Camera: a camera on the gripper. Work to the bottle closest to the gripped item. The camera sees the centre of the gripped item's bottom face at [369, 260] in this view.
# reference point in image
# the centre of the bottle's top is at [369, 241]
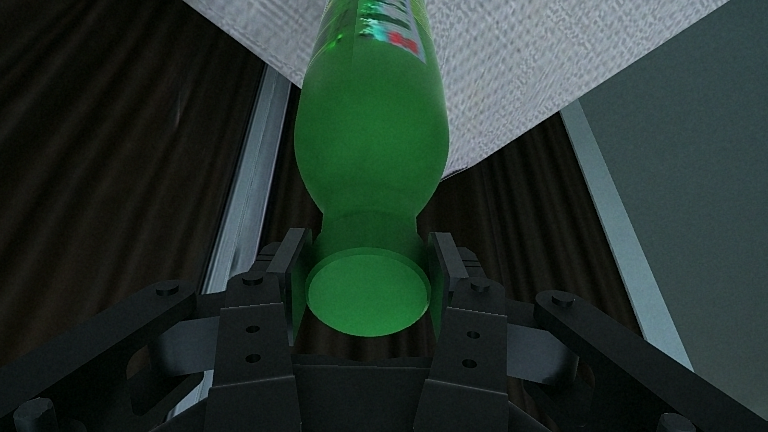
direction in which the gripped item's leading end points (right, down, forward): [0.01, -0.61, 0.80]
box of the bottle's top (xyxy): [321, 211, 415, 268]
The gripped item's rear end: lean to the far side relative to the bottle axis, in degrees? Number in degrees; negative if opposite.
-13
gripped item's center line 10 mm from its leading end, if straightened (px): [368, 285]
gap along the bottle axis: 8.0 mm
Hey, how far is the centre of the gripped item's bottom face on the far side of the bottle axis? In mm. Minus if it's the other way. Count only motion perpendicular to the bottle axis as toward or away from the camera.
0.0
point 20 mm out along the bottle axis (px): [367, 291]
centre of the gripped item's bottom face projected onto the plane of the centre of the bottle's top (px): [370, 241]
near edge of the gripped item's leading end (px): [371, 214]
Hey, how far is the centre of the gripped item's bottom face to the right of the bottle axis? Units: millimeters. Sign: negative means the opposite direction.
0.4
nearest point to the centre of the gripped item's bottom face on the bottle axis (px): [368, 260]
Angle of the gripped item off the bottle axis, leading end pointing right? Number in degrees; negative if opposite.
1
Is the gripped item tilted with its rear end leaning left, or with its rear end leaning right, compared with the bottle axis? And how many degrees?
1 deg left
